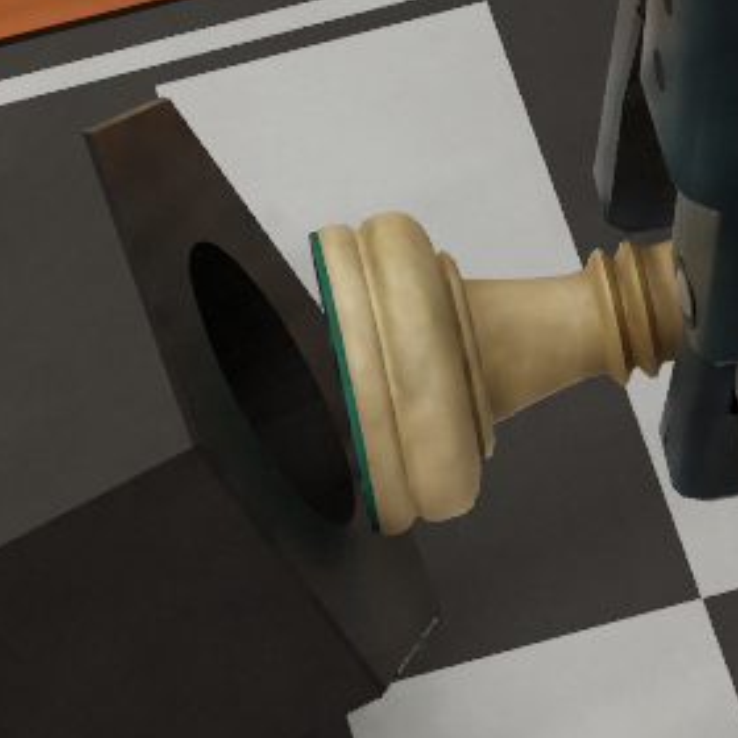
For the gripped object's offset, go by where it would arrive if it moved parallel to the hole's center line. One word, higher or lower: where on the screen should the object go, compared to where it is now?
higher
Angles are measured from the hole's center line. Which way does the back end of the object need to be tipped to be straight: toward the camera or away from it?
The back end needs to be tipped toward the camera.
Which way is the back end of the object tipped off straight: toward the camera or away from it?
The back end is tipped away from the camera.
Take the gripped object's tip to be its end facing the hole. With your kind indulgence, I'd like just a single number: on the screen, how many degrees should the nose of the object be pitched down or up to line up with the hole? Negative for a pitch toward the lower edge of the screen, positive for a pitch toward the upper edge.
-14°
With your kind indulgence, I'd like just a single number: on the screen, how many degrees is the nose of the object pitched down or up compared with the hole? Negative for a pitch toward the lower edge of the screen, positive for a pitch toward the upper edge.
+14°
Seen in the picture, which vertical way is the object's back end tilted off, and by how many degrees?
Down, 14°
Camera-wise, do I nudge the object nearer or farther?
farther
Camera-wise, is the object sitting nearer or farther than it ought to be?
nearer
